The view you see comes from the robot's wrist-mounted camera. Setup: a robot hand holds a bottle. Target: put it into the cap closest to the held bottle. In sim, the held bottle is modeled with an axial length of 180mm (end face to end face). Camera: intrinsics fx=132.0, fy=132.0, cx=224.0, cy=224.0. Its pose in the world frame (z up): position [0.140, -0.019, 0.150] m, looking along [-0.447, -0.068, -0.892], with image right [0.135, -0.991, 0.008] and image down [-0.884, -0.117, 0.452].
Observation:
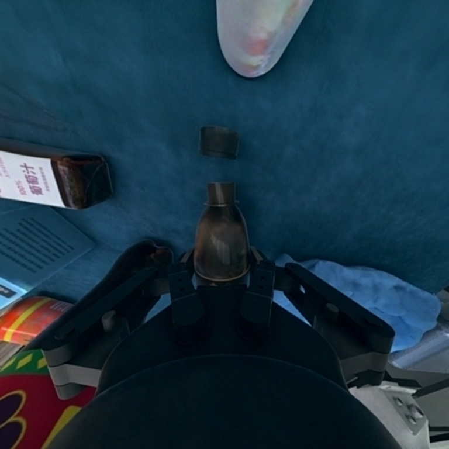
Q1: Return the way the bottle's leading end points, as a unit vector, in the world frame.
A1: [0.98, 0.15, -0.15]
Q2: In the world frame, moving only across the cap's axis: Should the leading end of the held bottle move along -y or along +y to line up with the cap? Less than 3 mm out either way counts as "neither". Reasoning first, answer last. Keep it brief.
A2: Move right ≈ -5.1 mm, along [0.00, -1.00, -0.02]
Move farther from the camera ≈ 0.4 mm, along [-0.01, 0.02, -1.00]
y: -5.1 × -1.0 + 0.4 × 0.02 = 5.1 mm
Answer: +y
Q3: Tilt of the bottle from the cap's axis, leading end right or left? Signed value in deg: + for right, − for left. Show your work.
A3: Leading end at (220, 182)
50 mm back along its center line: (222, 235)
If it were straight, that would be at (214, 231)
The difference has a component of 7.1 px right
At about 0.98 px/mm, that's 7.1 / 0.98 = 7.2 mm
Its tail end leans asin(7.2 / 50) = 8° that way, so its leading end points left
Answer: -8
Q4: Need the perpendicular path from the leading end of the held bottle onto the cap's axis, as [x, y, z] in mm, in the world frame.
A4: [0.0, 5.1, -0.3]
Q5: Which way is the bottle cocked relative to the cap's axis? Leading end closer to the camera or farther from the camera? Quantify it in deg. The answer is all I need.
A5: Farther, 9 degrees
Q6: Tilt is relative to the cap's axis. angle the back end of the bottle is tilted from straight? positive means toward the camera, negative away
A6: +9°
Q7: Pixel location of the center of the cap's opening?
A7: (217, 157)
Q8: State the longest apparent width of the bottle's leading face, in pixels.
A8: 29 px
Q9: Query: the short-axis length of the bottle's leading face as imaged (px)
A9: 0 px
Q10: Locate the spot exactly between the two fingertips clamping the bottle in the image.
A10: (222, 255)
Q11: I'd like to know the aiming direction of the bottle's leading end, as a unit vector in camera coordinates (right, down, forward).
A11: [-0.02, -0.95, -0.31]
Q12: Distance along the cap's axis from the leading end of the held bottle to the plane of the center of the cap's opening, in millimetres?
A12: 19.4 mm
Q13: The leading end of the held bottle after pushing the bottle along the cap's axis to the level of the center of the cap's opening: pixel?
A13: (223, 158)
